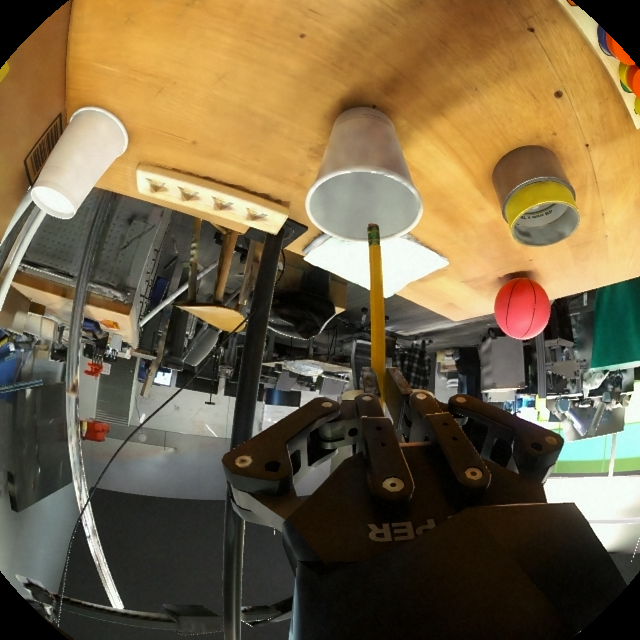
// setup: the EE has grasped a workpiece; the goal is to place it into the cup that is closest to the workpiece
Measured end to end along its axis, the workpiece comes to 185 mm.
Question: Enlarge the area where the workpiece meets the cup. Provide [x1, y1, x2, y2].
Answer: [240, 90, 510, 360]
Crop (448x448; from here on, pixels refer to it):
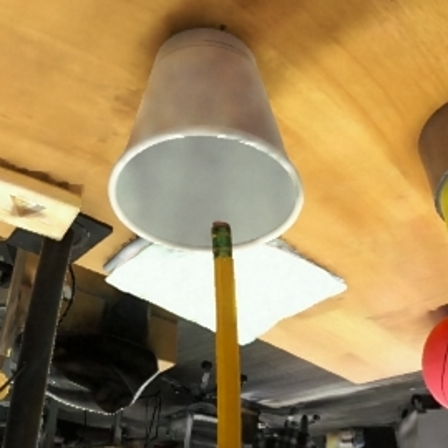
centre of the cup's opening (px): [205, 202]
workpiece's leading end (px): [220, 222]
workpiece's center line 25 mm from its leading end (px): [223, 274]
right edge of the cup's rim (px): [296, 207]
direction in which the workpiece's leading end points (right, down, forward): [0.02, -0.98, 0.20]
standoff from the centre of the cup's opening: 14 mm
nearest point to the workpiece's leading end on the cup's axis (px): [204, 227]
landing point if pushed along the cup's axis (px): [220, 196]
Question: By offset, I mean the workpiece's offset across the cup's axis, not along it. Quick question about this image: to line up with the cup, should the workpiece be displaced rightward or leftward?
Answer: It should be displaced leftward.
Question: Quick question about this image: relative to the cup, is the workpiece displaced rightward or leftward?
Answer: It's displaced rightward.
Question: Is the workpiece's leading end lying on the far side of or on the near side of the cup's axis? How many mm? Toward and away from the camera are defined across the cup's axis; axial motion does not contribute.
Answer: near side, 4 mm
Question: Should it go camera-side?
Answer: No.
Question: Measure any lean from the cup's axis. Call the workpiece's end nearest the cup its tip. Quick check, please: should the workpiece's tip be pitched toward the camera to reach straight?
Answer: No
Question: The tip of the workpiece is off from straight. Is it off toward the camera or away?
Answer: toward
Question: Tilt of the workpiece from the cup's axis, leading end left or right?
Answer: left
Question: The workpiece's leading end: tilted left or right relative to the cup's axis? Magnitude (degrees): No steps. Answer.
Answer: left, 4°
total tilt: 7°
